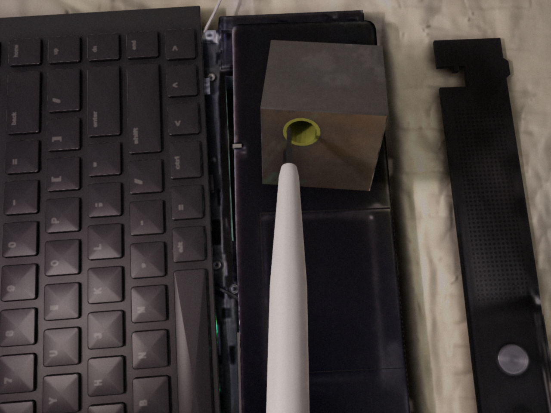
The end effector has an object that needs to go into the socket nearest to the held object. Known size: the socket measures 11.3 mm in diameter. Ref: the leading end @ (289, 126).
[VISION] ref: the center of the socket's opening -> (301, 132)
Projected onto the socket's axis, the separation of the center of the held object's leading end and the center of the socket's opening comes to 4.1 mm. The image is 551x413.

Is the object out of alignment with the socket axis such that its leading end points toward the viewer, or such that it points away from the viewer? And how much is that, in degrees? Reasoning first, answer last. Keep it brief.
Leading end at (289, 126)
50 mm back along its center line: (288, 248)
If it were straight, that would be at (277, 243)
The difference has a component of 4.3 px away from the viewer
At about 1.89 px/mm, that's 4.3 / 1.89 = 2.3 mm
Its rear end leans asin(2.3 / 50) = 3° that way, so its leading end points toward the viewer
Final answer: 3 deg toward
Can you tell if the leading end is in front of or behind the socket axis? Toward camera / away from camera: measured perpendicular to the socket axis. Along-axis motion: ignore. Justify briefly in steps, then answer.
Leading end at (289, 126), socket at (301, 132)
Gap along the axis ≈ 4.1 mm
Pushed straight in, it lands at (289, 118)
Its miss has a component of 12.9 px toward the viewer
Scale that way ≈ 2.06 px/mm
Offset = 12.9 / 2.06 = 6.3 mm
Final answer: In front
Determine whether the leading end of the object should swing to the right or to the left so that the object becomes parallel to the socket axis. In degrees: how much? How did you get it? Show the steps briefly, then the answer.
Leading end at (289, 126)
50 mm back along its center line: (288, 248)
If it were straight, that would be at (277, 243)
The difference has a component of 11.1 px to the right
At about 3.43 px/mm, that's 11.1 / 3.43 = 3.2 mm
Its rear end leans asin(3.2 / 50) = 4° that way, so its leading end points to the left
Final answer: 4 deg right
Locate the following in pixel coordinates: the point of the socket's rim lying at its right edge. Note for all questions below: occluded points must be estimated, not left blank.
(316, 133)
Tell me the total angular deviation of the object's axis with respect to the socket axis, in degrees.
5
